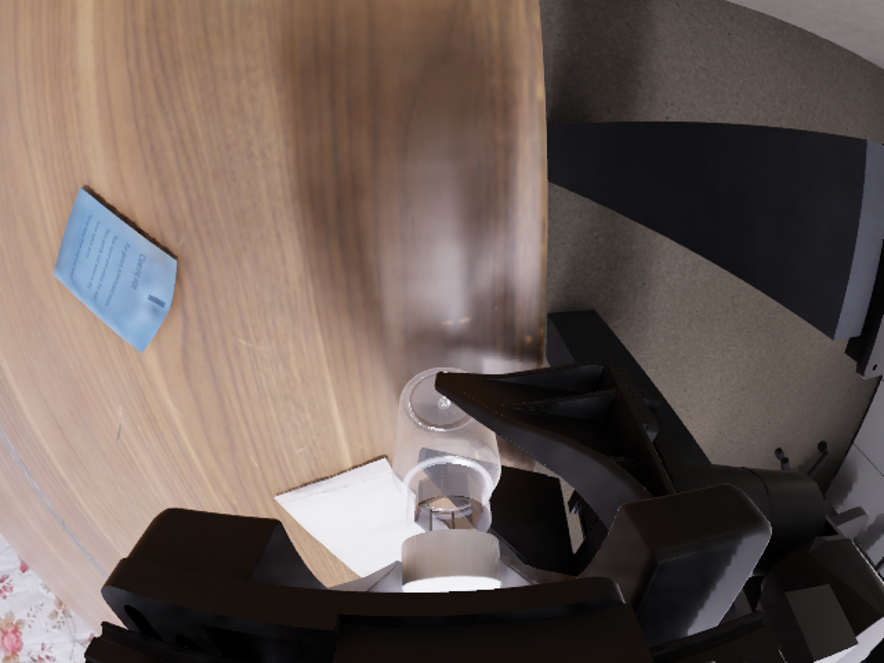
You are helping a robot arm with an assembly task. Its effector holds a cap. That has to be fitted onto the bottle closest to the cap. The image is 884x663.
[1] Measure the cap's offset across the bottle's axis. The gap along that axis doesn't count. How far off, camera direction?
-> 10 mm too far from the camera.
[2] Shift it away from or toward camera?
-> Toward
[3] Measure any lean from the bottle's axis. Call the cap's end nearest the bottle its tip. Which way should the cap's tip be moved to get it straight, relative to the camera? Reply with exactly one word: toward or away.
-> away
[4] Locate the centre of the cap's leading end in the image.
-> [450, 546]
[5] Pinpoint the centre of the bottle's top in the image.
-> [448, 517]
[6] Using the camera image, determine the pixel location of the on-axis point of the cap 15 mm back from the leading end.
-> [451, 582]
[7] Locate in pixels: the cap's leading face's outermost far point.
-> [450, 560]
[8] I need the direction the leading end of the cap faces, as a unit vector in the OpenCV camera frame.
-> [-0.03, -0.66, 0.75]
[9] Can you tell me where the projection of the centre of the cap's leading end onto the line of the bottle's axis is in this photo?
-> [448, 530]
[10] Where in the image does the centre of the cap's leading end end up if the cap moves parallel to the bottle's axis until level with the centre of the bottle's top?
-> [449, 533]
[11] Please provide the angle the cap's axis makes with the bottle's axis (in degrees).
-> 16°
